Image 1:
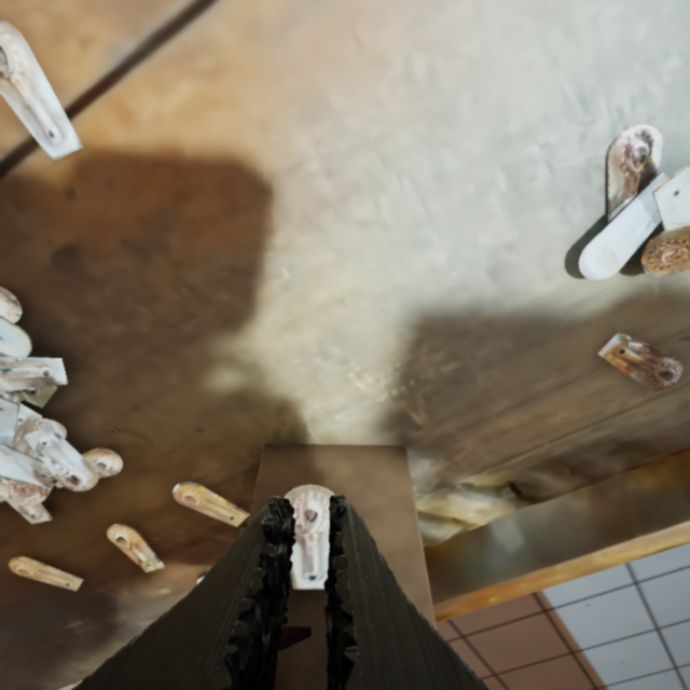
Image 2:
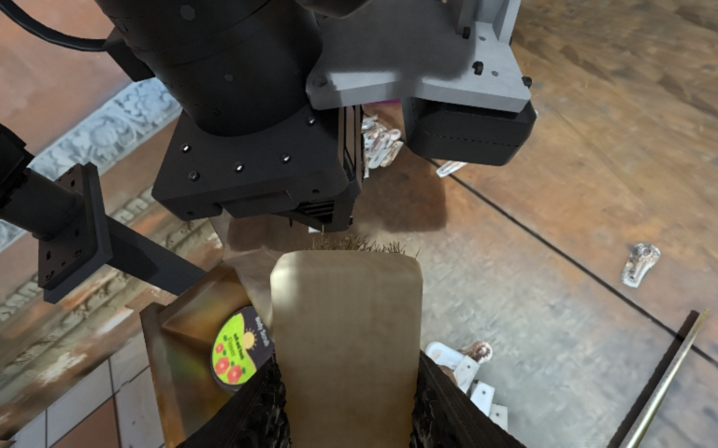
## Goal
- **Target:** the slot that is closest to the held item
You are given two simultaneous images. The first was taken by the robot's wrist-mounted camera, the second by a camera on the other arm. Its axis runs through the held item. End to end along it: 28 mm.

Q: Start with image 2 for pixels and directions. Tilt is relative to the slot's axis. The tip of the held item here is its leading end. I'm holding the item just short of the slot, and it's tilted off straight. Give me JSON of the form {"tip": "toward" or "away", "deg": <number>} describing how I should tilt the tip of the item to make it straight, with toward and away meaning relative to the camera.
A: {"tip": "away", "deg": 5.1}
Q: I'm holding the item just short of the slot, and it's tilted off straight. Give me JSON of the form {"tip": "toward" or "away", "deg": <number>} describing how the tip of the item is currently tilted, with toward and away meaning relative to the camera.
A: {"tip": "toward", "deg": 5.1}
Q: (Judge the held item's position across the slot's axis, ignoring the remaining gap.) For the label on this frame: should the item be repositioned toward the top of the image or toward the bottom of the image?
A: Top
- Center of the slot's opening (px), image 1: (277, 638)
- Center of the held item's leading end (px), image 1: (312, 587)
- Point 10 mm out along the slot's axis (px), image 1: (275, 612)
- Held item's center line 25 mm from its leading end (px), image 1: (310, 498)
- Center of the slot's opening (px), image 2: (290, 216)
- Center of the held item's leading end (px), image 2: (308, 226)
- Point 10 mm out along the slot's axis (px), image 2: (304, 212)
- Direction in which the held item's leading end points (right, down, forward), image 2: [-0.96, 0.19, 0.20]
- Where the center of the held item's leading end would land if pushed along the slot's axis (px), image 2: (294, 230)
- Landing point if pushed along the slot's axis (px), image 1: (313, 614)
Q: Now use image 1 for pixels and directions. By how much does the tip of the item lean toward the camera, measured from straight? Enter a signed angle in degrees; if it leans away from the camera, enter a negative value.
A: 6.0°
